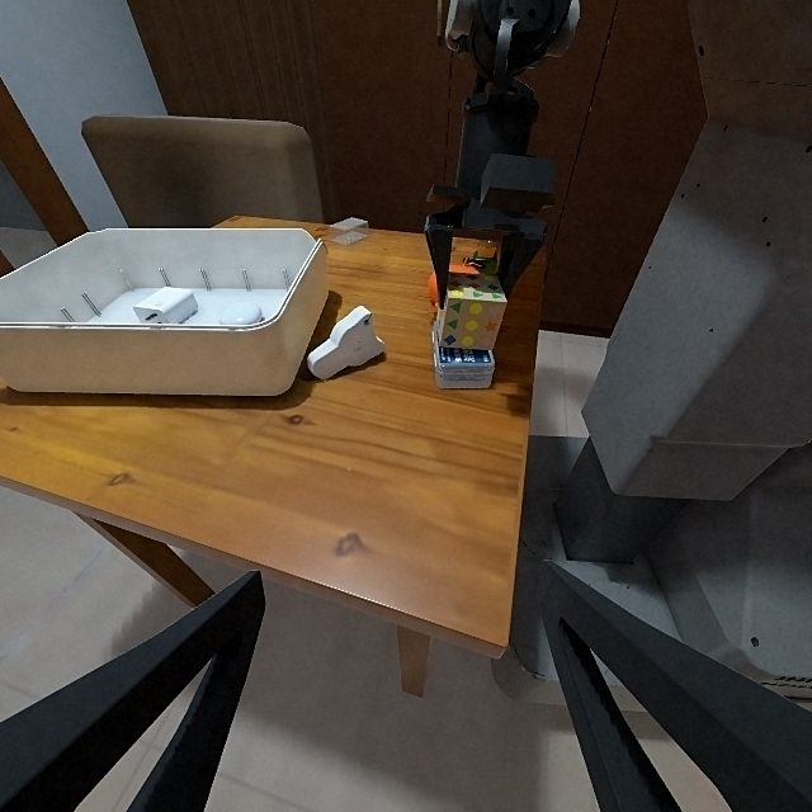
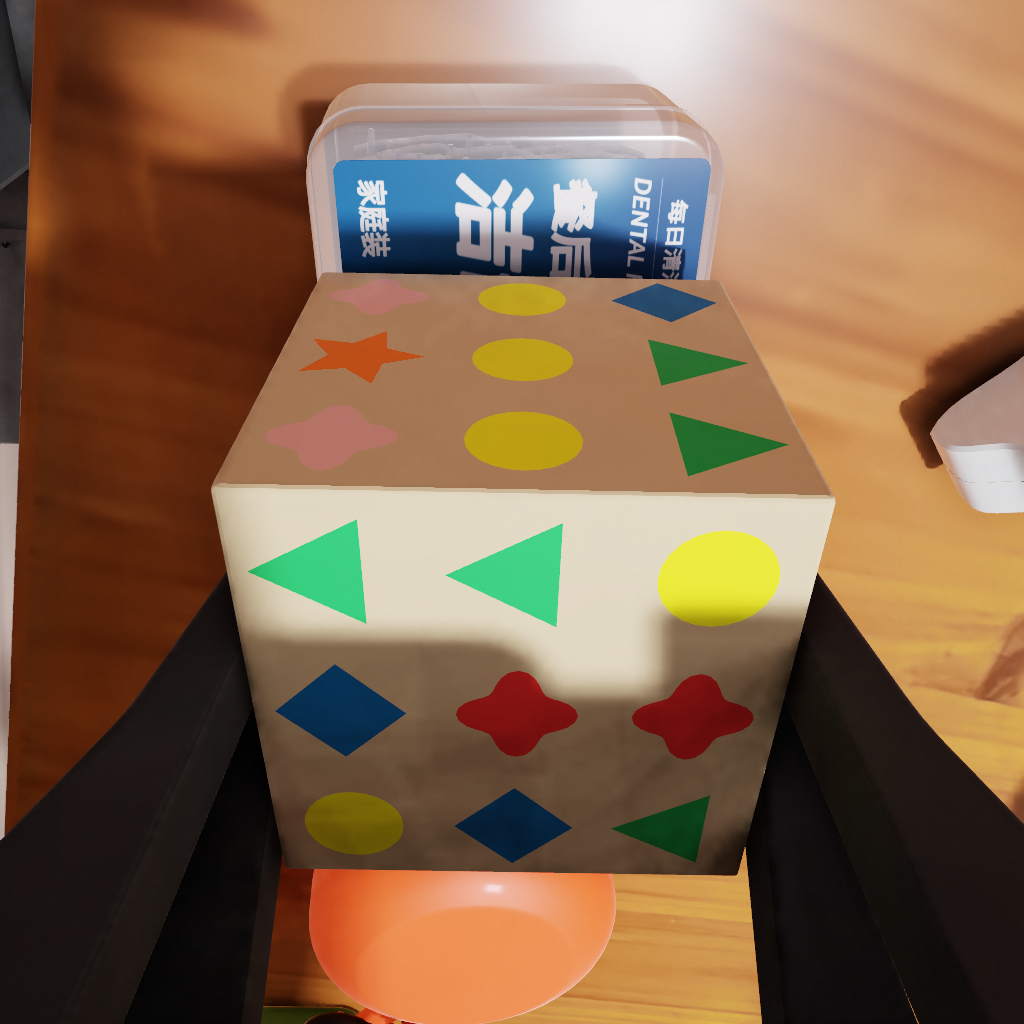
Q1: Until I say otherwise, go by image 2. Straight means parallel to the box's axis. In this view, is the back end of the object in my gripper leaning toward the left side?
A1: Yes
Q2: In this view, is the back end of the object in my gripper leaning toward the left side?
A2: Yes
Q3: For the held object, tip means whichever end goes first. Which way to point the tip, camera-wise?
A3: Toward the camera.
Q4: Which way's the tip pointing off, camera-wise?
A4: Away from the camera.
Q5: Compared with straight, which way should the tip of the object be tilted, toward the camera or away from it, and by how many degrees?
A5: Toward the camera, 2°
